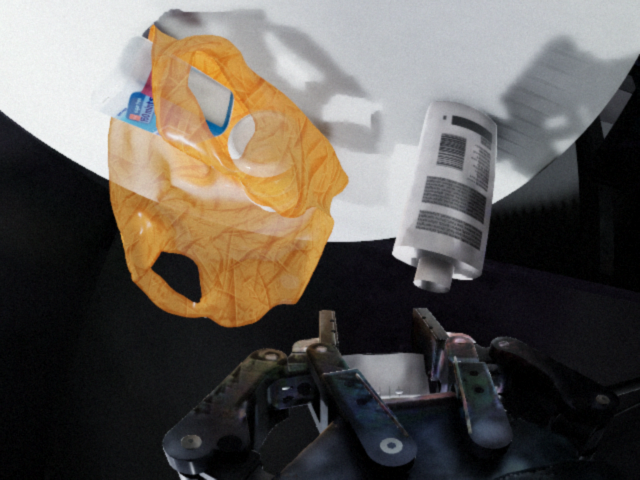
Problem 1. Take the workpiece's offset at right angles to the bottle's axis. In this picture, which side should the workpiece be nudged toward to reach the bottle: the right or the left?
It should be nudged toward the right.
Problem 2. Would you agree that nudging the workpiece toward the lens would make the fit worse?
No
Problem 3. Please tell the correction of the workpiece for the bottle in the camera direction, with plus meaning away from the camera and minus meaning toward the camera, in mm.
-6.9 mm
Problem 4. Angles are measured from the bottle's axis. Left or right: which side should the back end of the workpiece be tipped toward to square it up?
Left
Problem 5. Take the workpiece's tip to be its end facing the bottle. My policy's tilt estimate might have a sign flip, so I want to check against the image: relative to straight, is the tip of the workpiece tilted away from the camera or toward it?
The tip is tilted away from the camera.
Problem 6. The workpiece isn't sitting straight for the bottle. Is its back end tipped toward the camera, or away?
Toward
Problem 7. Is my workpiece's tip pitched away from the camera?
Yes.
